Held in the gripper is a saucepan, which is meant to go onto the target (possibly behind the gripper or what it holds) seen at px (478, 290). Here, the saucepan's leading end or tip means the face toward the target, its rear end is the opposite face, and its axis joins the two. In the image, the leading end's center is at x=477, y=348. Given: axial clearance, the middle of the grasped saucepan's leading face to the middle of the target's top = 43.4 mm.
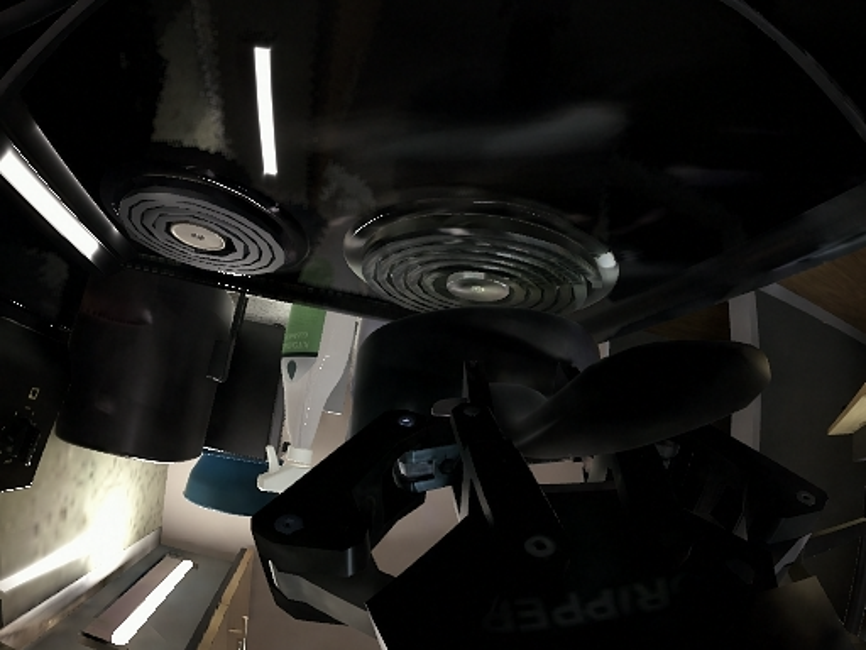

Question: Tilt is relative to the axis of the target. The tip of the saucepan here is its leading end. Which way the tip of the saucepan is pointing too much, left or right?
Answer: It points too much to the left.

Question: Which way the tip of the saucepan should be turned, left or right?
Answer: It should be turned to the right.

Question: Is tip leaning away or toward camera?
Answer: away

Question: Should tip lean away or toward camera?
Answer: toward

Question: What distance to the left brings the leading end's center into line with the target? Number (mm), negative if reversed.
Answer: +4.4

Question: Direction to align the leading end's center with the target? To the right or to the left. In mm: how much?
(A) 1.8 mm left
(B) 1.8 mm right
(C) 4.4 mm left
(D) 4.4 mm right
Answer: C

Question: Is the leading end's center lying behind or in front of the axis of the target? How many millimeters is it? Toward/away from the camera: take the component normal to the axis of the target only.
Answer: Hard to tell from this view: probably between 0.0 mm and 16.0 mm behind. I'd look again from closer, or from another side.
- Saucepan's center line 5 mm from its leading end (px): x=478, y=354
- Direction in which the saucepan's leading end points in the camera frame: [0.01, -0.93, 0.37]
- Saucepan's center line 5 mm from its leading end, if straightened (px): x=477, y=355
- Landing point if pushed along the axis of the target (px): x=483, y=296
